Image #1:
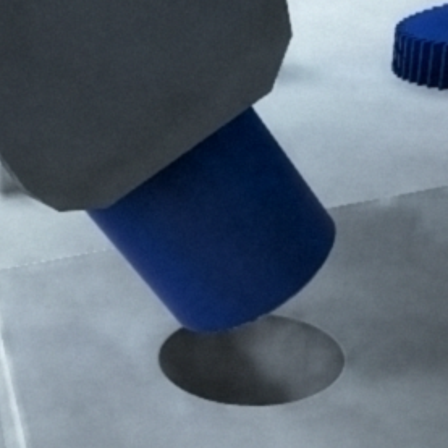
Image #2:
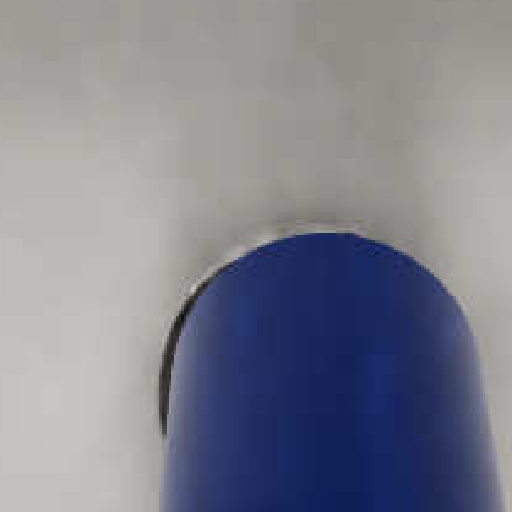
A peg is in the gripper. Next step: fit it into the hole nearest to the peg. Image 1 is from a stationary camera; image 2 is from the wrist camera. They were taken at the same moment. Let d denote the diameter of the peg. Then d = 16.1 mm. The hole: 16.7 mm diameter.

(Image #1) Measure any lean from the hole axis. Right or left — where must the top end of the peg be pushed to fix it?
It must be pushed to the right.
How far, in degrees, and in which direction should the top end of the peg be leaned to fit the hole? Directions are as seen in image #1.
31° to the right
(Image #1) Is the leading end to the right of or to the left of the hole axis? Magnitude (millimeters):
0 mm
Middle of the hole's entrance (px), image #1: (247, 354)
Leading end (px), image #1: (252, 272)
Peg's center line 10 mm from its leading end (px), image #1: (191, 194)
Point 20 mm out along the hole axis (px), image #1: (248, 159)
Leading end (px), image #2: (327, 379)
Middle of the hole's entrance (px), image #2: (310, 392)
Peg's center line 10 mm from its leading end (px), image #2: (330, 501)
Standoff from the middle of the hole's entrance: 9 mm
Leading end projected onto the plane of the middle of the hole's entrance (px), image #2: (312, 383)
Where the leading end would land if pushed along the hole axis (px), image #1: (252, 354)
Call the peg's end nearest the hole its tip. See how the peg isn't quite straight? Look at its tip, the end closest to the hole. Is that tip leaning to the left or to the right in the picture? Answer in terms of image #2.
Right
